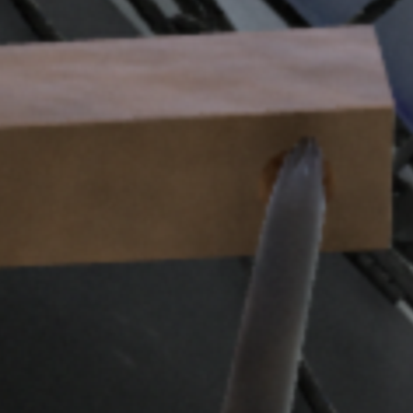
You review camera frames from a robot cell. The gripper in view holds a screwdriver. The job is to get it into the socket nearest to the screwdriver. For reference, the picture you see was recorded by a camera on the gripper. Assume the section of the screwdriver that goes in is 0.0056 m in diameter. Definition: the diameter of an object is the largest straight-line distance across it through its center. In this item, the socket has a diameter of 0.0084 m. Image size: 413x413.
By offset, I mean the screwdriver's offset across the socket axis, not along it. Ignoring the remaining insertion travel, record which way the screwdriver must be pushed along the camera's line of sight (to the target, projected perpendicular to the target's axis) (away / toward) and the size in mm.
Away, 5 mm
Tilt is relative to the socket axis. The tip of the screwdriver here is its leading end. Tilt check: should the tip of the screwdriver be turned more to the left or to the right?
left
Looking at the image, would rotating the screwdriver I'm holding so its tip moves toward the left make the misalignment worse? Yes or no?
No
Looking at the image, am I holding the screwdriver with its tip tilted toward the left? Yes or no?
No
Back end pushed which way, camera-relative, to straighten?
Toward the camera.
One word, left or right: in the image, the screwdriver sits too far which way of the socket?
right
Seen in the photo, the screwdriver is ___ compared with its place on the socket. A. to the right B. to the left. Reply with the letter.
A
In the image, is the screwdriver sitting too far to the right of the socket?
Yes
